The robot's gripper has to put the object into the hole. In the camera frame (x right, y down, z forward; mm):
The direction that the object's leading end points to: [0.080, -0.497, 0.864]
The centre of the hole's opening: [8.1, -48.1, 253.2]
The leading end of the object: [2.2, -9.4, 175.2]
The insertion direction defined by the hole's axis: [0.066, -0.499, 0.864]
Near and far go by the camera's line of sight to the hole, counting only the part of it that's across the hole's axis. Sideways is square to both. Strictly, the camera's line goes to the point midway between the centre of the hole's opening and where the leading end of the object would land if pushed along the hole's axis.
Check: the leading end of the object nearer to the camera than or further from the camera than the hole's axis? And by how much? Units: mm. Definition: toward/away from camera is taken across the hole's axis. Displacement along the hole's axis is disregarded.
Nearer, 5.4 mm
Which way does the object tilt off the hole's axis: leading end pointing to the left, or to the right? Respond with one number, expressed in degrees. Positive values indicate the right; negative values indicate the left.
1
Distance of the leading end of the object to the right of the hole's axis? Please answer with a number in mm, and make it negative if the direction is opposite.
-0.6
